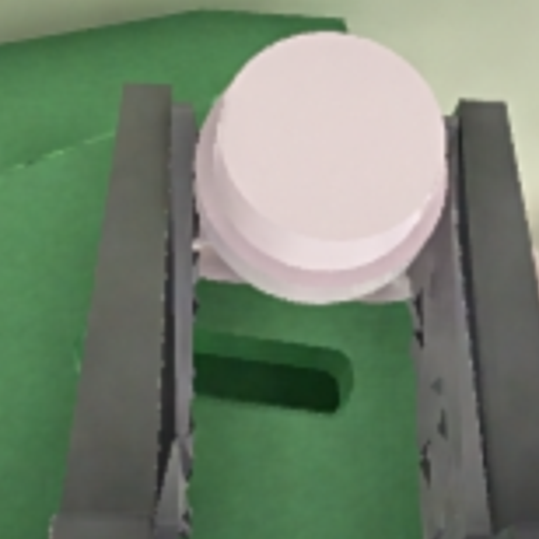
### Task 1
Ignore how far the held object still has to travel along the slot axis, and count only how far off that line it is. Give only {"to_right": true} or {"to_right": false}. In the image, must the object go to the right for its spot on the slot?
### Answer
{"to_right": false}
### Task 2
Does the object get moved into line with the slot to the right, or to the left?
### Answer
left
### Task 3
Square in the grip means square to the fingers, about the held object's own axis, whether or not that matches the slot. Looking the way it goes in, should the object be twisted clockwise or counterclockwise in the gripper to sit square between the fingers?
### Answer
It should be twisted counterclockwise in the gripper.
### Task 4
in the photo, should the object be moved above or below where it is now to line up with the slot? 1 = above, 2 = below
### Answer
2
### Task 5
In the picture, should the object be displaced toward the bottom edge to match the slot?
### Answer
Yes
